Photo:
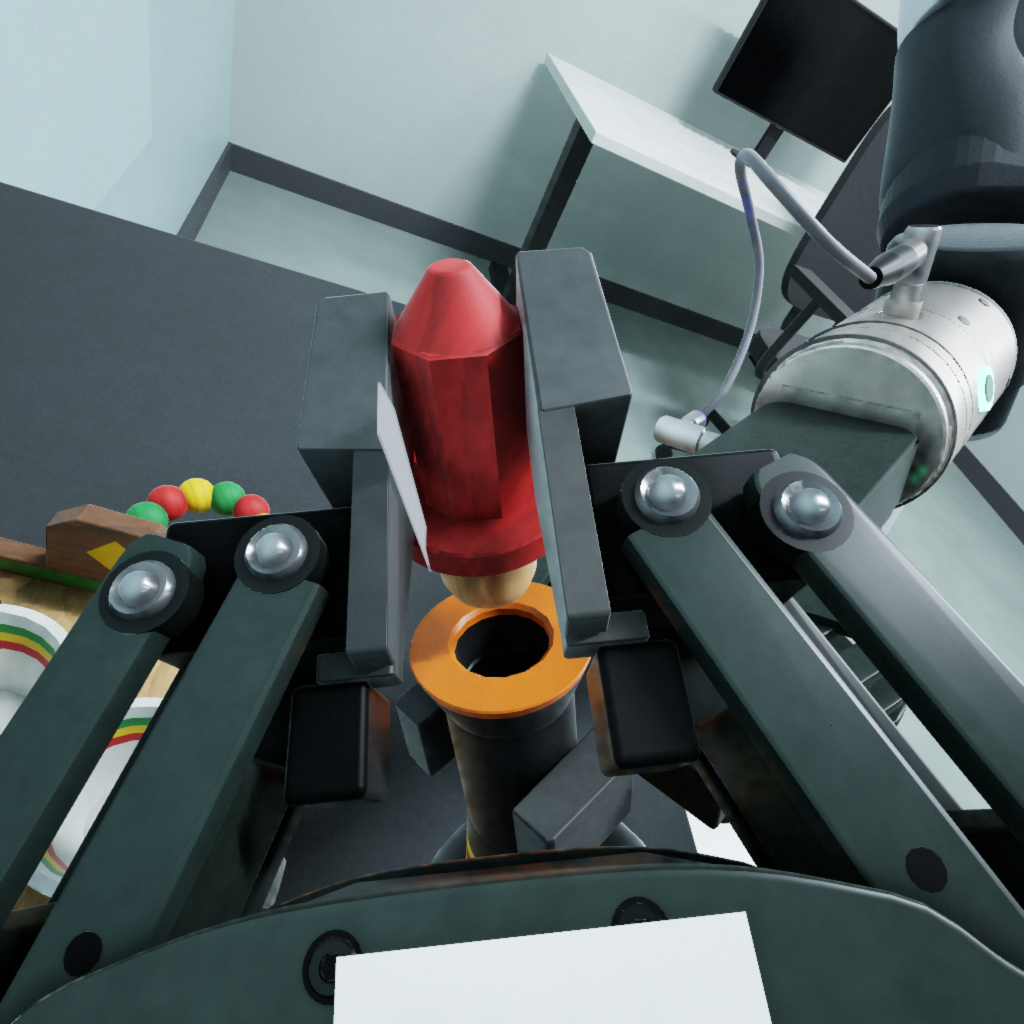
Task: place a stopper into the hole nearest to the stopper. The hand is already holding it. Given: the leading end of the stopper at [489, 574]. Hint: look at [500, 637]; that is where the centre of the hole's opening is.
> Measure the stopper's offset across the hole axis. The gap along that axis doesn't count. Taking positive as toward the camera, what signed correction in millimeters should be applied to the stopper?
+3.8 mm
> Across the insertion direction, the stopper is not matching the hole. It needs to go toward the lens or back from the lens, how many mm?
Toward the lens, 3.8 mm.
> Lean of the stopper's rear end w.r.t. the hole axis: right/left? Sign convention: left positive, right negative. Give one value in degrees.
-1
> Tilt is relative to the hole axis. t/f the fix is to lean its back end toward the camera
false
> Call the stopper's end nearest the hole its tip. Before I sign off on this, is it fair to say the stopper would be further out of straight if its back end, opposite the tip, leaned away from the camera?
No
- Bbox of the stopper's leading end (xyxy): [444, 541, 534, 612]
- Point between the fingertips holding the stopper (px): [457, 316]
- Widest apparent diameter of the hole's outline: 99 px
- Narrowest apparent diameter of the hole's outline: 69 px
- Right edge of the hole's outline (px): [549, 629]
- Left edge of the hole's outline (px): [451, 644]
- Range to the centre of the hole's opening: 8.9 cm
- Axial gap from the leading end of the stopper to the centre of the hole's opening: 8.9 mm
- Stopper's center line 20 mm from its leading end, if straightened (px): [471, 453]
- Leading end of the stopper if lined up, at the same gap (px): [494, 590]
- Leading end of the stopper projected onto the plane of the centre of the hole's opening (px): [496, 620]
